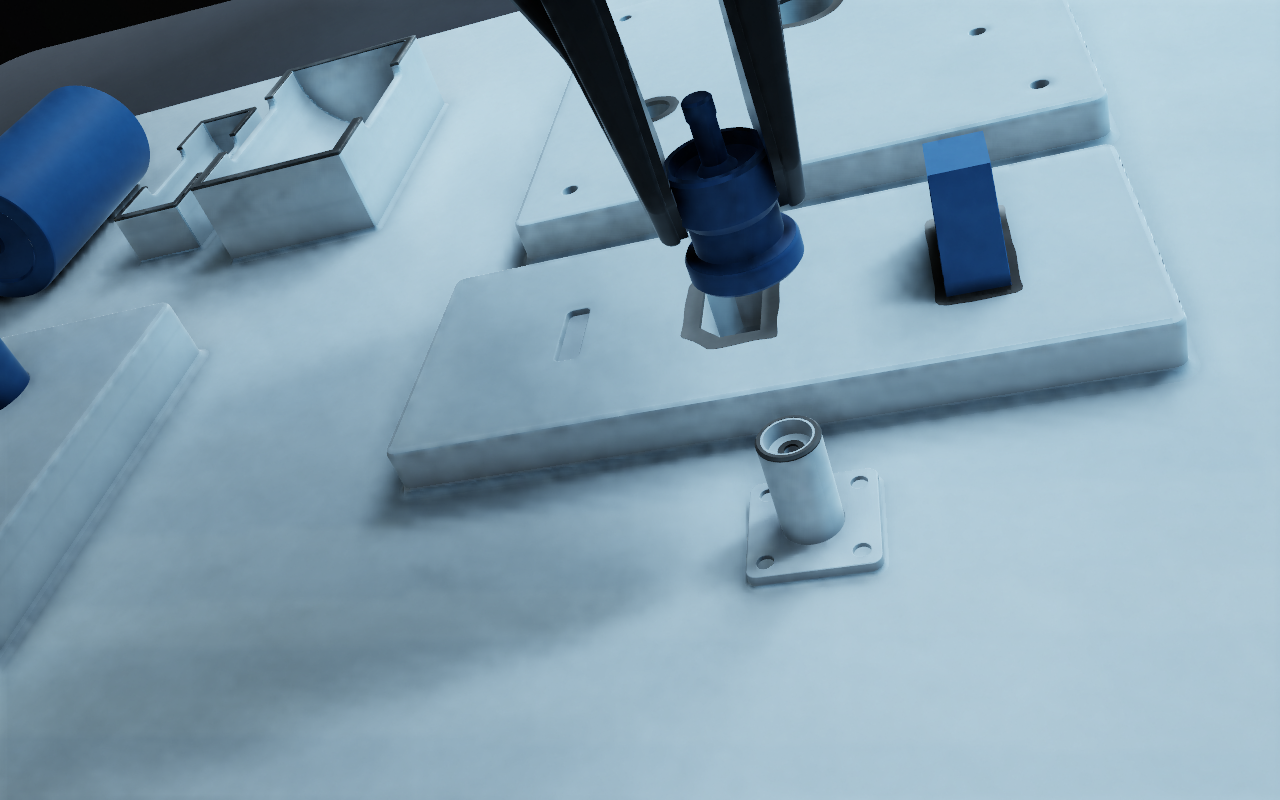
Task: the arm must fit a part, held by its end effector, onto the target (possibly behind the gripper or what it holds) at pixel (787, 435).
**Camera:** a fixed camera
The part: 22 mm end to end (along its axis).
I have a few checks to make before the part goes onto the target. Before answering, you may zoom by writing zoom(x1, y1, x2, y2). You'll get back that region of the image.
zoom(480, 0, 1060, 580)
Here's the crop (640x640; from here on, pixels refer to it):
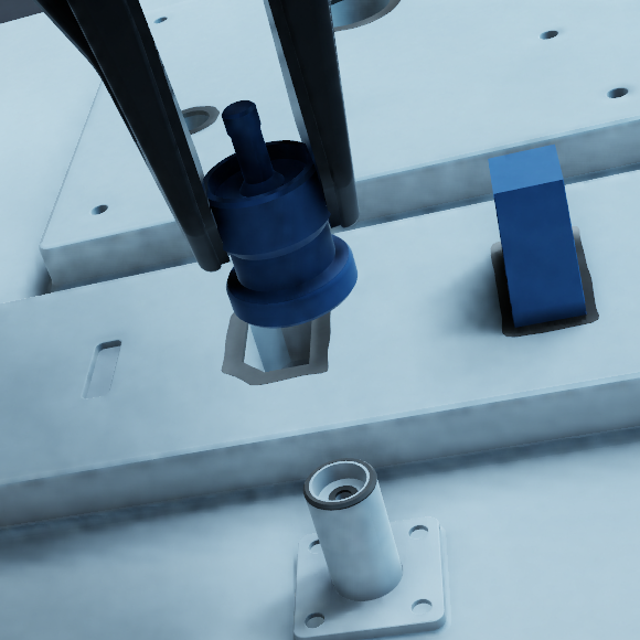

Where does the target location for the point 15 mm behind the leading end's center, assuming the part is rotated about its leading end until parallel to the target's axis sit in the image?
[258, 166]

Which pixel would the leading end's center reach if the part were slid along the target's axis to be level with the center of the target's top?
[340, 445]

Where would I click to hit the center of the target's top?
[339, 481]

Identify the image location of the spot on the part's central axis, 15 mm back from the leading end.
[256, 167]

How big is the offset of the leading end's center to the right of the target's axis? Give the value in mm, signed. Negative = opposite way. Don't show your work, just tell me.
1

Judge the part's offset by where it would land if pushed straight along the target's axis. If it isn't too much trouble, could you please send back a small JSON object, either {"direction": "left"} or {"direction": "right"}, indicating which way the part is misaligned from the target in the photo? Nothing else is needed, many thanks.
{"direction": "right"}

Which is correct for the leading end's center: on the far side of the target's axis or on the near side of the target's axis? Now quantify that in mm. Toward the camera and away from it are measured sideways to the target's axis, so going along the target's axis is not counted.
6 mm to the far side

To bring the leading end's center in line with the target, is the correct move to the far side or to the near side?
Near side

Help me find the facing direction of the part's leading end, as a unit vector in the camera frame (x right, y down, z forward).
[0.31, 0.75, 0.58]

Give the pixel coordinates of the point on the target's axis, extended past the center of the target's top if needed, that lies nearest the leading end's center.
[291, 325]

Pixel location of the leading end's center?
[295, 291]
